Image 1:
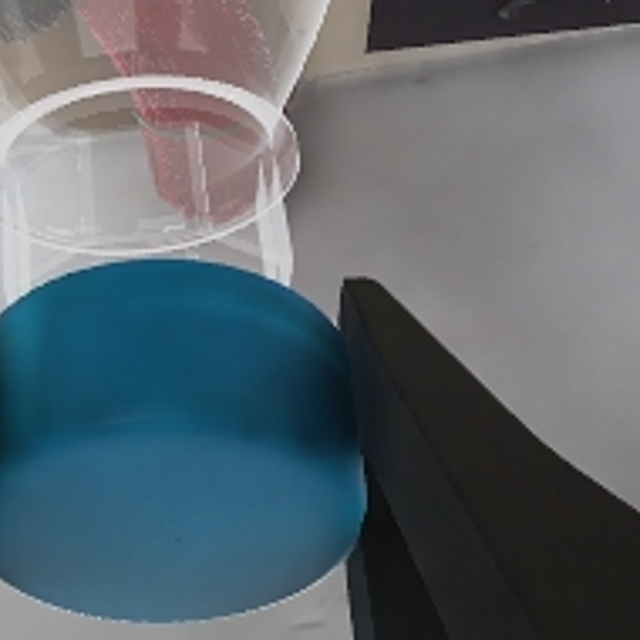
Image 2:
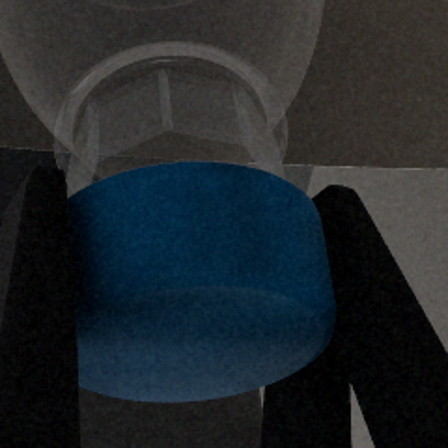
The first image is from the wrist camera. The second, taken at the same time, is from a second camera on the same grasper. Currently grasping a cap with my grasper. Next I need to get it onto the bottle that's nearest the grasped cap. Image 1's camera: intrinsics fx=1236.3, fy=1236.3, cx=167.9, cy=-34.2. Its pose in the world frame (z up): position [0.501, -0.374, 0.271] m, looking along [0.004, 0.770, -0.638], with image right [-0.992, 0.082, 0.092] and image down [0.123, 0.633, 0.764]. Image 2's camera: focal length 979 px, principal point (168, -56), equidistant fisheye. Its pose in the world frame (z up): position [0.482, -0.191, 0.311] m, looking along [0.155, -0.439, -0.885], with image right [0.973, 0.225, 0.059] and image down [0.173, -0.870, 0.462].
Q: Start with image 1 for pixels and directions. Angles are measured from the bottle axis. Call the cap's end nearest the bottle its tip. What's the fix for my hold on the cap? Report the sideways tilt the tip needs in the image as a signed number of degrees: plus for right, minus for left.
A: -4°

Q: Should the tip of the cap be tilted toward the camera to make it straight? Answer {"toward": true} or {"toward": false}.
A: {"toward": true}

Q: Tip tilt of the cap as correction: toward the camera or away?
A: As correction, the tip should be tilted 13° toward the camera.
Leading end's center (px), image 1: (161, 376)
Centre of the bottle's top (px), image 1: (150, 299)
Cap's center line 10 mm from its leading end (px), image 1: (161, 484)
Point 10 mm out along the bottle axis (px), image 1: (160, 410)
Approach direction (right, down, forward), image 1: [-0.09, -0.76, 0.64]
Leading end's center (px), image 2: (180, 241)
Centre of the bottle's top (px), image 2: (178, 207)
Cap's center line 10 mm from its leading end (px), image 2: (187, 317)
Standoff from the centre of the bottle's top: 7 mm
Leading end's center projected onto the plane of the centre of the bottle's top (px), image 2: (176, 202)
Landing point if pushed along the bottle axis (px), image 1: (154, 302)

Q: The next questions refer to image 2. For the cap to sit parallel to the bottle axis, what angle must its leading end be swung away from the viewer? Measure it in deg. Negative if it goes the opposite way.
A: 13

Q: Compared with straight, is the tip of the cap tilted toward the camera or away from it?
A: The tip is tilted 13° toward the camera.

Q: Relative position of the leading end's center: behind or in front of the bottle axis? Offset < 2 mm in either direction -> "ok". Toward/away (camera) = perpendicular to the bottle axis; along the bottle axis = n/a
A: ok
